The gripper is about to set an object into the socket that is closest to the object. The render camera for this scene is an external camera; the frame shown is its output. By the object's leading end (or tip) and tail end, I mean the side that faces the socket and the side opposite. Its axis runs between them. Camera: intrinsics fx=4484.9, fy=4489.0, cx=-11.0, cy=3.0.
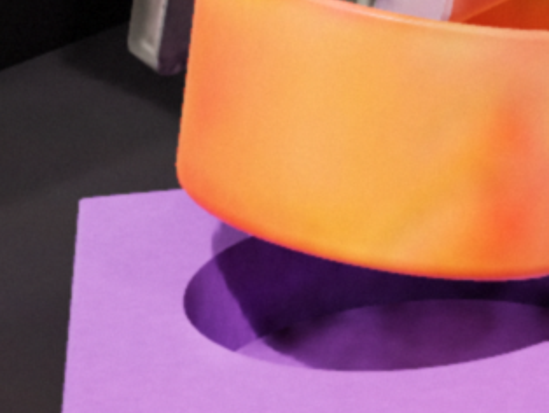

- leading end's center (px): (383, 218)
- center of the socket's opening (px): (406, 281)
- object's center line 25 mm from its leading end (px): (414, 38)
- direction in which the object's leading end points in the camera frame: [-0.15, 0.96, 0.23]
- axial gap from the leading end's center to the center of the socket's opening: 8 mm
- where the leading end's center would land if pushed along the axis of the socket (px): (388, 270)
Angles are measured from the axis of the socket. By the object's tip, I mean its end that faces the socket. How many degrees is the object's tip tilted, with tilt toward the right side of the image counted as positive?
-15.0°
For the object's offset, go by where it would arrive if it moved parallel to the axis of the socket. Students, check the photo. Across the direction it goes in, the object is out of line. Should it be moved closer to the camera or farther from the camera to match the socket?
Closer
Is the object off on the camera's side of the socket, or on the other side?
the other side
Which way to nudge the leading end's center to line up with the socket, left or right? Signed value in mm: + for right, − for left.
2
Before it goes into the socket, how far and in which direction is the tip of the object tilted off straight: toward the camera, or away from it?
5.8° toward the camera
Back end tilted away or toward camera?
away
